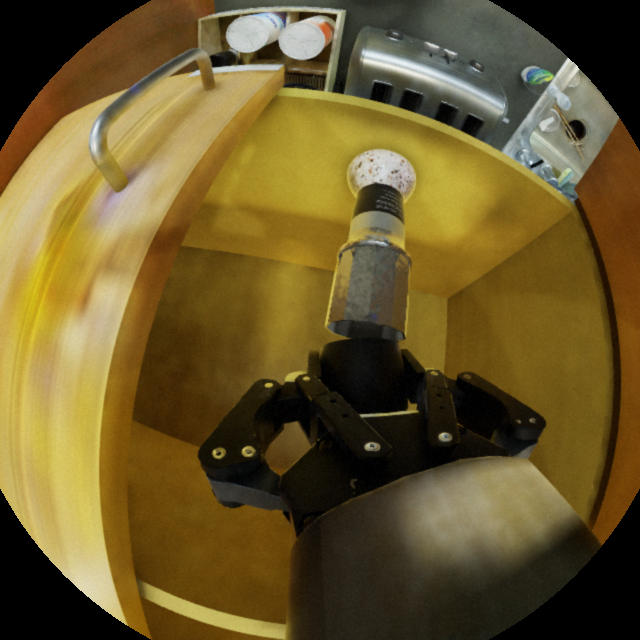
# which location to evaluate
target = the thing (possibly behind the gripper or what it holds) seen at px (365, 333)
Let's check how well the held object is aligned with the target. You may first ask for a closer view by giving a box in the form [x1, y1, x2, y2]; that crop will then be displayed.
[290, 290, 440, 440]
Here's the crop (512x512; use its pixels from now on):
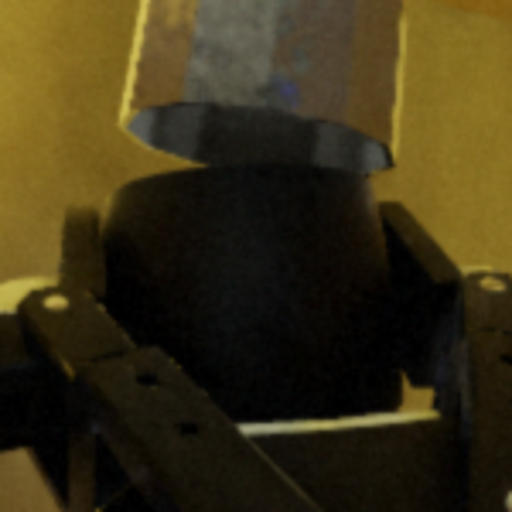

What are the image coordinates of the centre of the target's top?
(256, 147)

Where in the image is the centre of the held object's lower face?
(239, 192)

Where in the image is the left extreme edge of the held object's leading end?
(107, 197)

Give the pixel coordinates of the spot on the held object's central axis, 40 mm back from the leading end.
(247, 402)

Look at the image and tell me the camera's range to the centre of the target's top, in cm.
15.2 cm

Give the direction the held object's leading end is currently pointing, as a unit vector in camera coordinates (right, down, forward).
[-0.01, -0.95, 0.30]

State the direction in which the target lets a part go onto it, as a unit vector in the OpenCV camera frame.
[0.18, -0.95, 0.27]

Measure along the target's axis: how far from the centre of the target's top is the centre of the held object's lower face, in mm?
5.8 mm

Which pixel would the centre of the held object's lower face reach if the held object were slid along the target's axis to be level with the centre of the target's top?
(244, 163)

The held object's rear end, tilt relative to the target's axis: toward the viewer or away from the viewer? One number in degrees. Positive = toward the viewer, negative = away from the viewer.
0

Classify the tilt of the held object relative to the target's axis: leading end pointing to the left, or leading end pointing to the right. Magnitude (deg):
left, 11°

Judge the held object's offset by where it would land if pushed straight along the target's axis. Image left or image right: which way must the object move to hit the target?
Image right

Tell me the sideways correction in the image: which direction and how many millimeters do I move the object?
Right, 1.8 mm

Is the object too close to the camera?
No.
